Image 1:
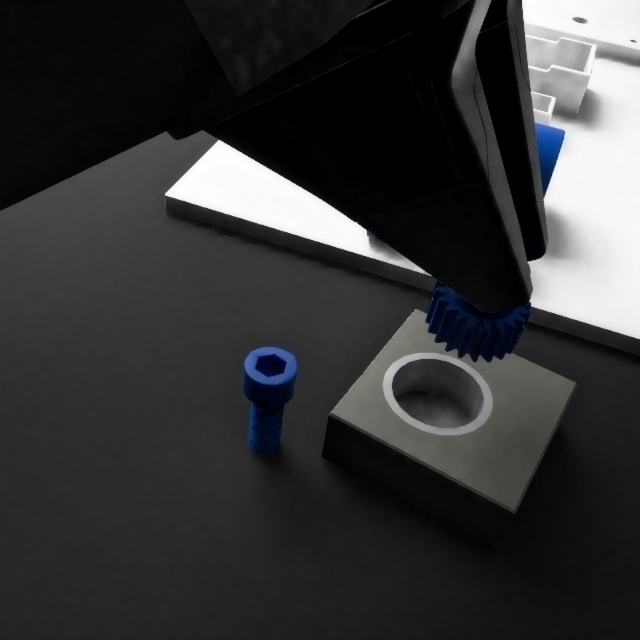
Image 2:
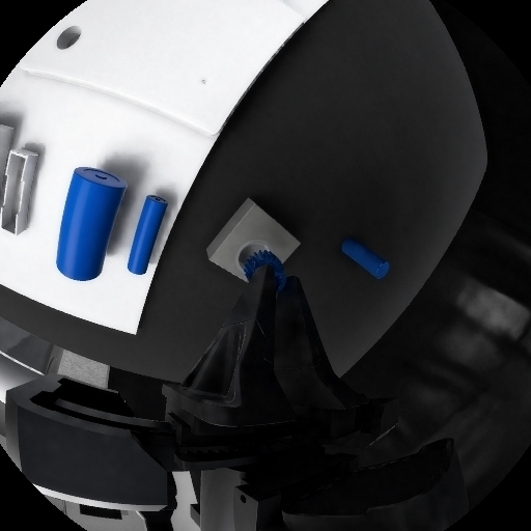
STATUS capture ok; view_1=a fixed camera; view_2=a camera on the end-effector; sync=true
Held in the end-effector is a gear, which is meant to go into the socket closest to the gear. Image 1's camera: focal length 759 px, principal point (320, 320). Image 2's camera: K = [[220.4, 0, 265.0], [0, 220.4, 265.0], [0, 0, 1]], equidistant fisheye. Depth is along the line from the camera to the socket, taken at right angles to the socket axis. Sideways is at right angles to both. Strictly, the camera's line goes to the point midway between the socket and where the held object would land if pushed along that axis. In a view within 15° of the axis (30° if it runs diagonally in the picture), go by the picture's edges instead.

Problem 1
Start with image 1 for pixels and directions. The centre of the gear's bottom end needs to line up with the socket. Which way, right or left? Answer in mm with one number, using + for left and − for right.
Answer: 2.9
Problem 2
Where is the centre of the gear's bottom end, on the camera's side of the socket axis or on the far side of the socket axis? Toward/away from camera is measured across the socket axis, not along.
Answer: Far side
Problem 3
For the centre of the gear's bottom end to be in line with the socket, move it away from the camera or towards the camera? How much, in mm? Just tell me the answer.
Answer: 4.3 mm towards
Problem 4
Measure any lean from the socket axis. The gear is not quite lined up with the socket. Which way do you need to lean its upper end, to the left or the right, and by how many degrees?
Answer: To the left, 2°
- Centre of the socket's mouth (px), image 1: (437, 391)
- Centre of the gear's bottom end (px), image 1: (471, 328)
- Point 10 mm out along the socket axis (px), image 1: (446, 364)
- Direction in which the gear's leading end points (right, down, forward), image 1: [-0.14, 0.72, 0.68]
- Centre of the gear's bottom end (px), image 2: (260, 266)
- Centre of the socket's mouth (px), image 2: (254, 257)
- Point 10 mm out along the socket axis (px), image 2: (259, 264)
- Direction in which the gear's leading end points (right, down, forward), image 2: [-0.37, -0.46, 0.81]
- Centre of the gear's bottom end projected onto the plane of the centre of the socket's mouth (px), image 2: (251, 252)
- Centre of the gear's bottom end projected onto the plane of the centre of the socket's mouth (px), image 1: (452, 384)
